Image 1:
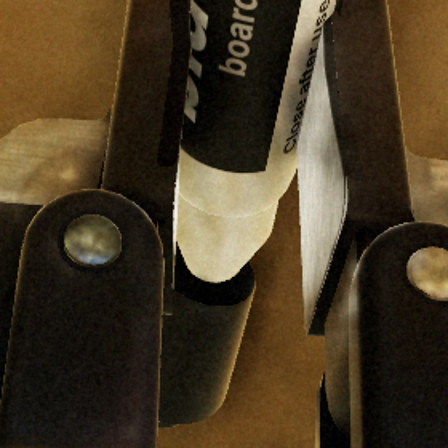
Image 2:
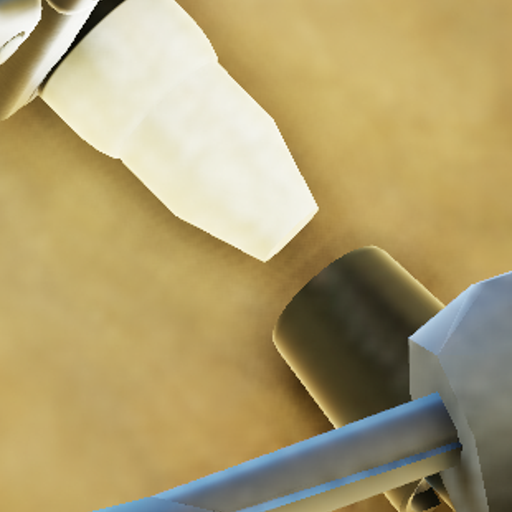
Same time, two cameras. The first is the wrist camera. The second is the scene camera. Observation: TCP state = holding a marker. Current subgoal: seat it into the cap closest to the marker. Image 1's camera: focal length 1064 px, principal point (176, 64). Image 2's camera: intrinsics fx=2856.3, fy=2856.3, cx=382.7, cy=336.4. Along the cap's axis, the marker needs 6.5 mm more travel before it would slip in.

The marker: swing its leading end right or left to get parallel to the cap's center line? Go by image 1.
Left
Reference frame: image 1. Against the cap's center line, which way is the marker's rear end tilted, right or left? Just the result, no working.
Left
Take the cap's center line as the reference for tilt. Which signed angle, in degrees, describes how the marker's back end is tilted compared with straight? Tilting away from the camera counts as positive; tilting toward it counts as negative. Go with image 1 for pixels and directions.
-14°
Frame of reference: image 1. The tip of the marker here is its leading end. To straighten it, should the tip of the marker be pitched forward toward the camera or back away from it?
The tip should be pitched forward toward the camera.
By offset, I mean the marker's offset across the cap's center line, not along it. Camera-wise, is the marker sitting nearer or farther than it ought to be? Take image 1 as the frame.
nearer
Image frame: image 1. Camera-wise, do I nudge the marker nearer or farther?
farther
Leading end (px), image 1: (213, 258)
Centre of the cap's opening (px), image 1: (206, 270)
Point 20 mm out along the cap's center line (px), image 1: (243, 167)
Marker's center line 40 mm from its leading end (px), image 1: (248, 52)
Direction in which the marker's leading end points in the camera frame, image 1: [-0.08, 0.72, 0.68]
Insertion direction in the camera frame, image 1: [-0.25, 0.82, 0.51]
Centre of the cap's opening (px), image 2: (328, 297)
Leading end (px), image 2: (290, 235)
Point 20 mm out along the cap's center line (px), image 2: (210, 167)
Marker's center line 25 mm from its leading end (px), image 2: (125, 66)
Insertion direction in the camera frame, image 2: [0.64, 0.71, -0.29]
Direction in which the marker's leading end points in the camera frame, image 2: [0.70, 0.71, -0.04]
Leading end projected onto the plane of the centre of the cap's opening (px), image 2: (330, 278)
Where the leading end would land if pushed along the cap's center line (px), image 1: (201, 291)
